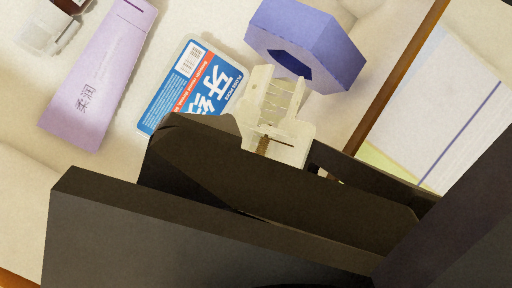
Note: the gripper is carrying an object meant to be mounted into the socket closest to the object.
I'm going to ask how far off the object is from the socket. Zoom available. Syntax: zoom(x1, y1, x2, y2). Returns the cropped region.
zoom(170, 0, 360, 190)
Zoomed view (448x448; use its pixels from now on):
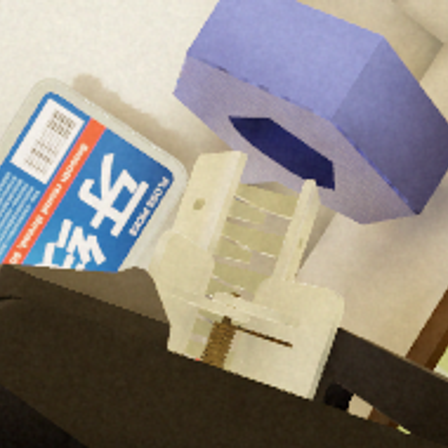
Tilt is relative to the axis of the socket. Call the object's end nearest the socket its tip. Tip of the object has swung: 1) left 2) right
1
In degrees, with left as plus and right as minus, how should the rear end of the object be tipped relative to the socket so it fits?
+13°
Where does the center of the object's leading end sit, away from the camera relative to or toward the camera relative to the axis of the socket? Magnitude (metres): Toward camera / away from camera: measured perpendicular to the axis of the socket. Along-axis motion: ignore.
Hard to tell from this view: probably between 0.0220 m toward and 0.0120 m toward. A closer look or another angle would help.
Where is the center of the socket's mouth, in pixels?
[286, 151]
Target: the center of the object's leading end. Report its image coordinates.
[264, 174]
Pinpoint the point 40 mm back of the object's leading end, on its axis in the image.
[210, 328]
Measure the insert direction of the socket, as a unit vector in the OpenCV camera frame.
[0.53, -0.85, -0.01]
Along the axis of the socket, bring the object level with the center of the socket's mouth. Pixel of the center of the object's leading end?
[289, 135]
